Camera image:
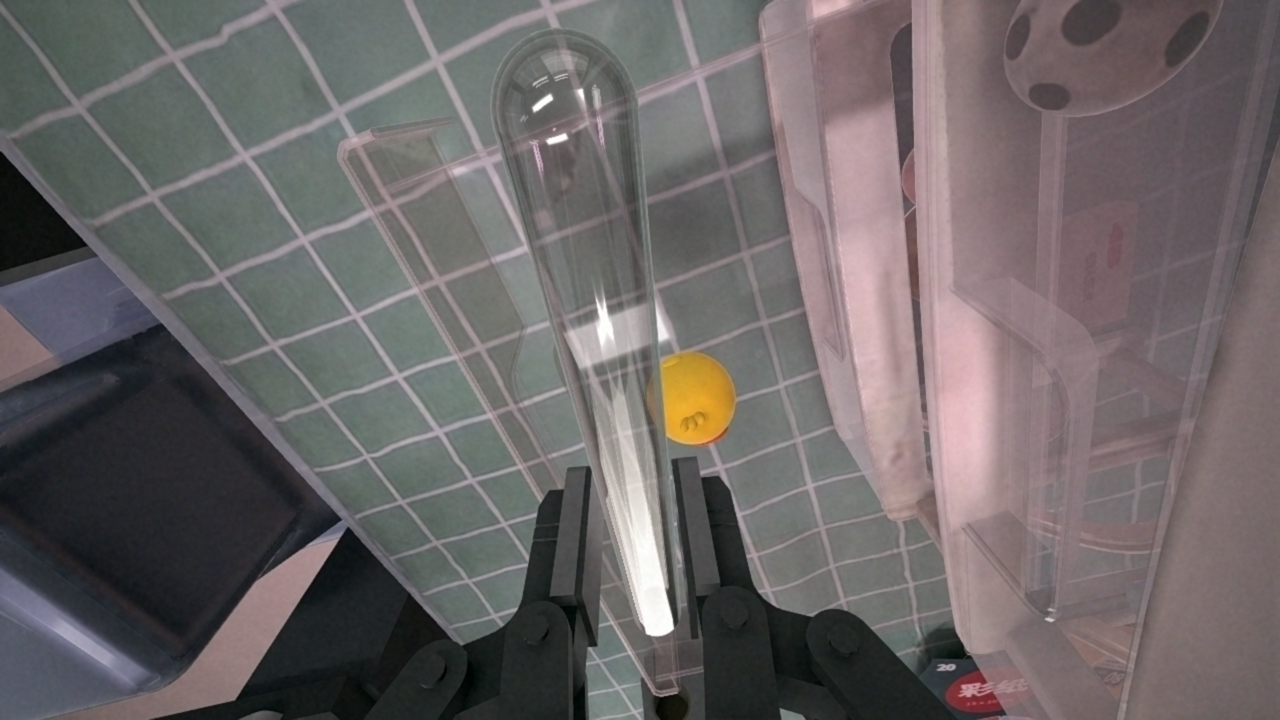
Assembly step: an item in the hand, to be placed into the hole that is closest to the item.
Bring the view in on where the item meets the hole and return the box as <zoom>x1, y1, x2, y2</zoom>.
<zoom>460, 390, 790, 720</zoom>
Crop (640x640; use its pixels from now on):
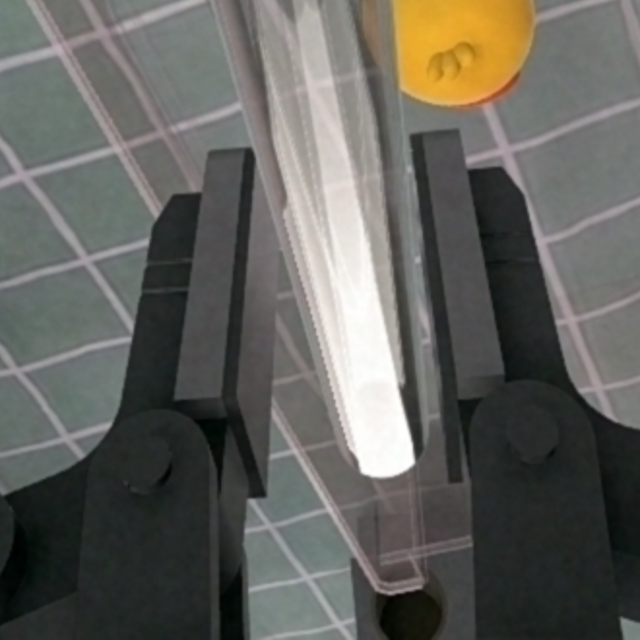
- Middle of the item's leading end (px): x=382, y=427
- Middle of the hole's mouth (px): x=409, y=606
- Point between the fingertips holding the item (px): x=342, y=222
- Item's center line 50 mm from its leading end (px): x=363, y=325
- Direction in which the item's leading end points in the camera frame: [0.09, 0.70, 0.71]
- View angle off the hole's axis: 13°

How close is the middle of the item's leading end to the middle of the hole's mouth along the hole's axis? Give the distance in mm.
Can't tell exactly when looking along the axis: roughly 172 to 212 mm. A side view would settle it.

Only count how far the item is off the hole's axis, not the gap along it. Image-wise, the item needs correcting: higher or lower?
Higher

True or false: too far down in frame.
True

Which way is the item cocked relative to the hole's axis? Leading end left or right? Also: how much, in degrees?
0°

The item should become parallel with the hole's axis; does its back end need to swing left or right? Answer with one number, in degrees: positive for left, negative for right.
0

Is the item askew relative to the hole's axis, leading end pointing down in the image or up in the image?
Up

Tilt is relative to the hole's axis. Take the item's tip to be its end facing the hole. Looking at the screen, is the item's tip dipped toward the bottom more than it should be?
No
